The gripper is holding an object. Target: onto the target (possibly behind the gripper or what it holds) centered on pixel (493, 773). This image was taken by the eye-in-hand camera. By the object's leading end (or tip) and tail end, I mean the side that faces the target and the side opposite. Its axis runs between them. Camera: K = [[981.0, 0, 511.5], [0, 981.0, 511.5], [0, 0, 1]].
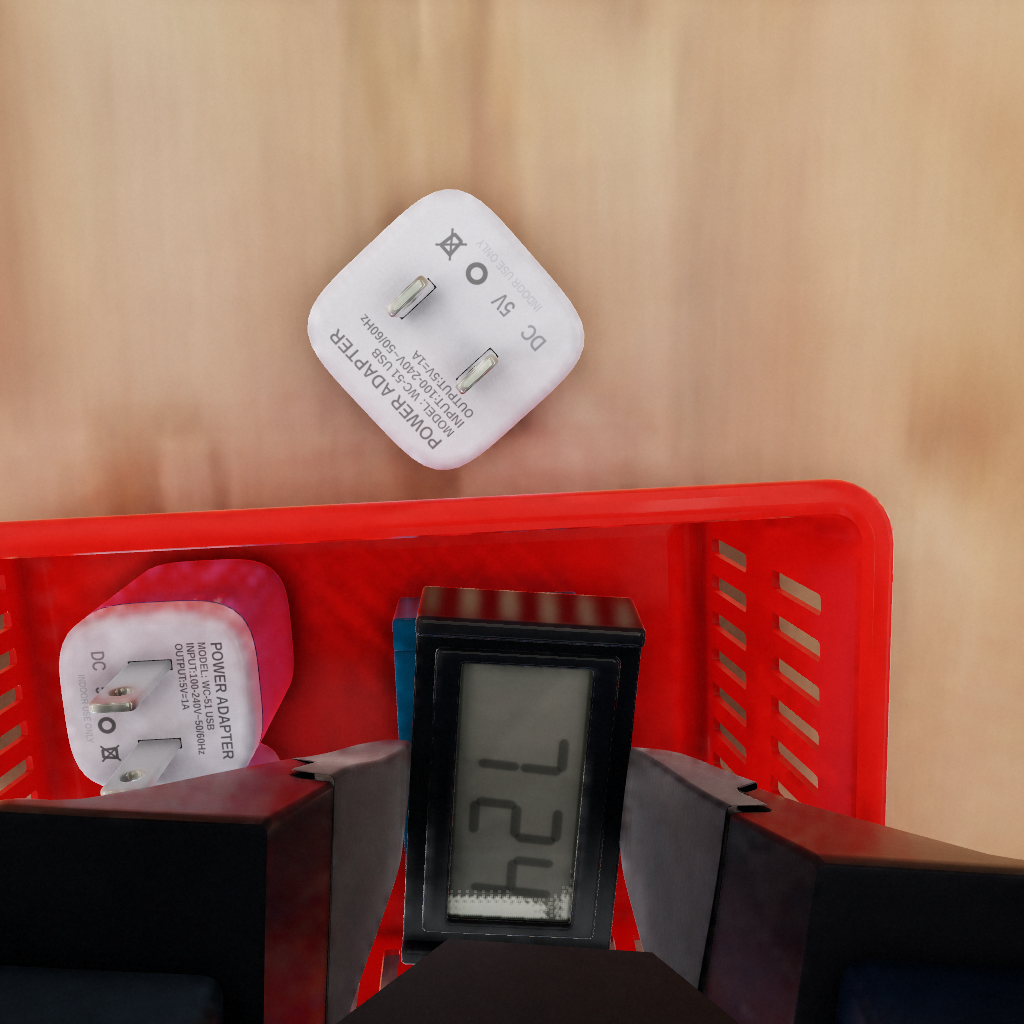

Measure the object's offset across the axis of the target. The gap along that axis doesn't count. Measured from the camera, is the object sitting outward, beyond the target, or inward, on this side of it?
Inward

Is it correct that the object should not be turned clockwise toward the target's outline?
Yes

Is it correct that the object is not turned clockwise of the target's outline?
No

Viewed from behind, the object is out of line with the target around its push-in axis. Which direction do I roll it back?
Counterclockwise

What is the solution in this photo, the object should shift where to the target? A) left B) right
A

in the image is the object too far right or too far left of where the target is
too far right

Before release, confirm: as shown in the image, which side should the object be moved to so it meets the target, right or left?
Left

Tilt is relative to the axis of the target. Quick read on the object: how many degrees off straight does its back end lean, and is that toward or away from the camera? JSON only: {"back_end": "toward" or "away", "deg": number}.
{"back_end": "away", "deg": 3}

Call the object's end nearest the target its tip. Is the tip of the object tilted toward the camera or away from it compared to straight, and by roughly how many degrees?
Toward the camera, 3°

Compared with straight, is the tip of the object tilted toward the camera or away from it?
The tip is tilted 3° toward the camera.
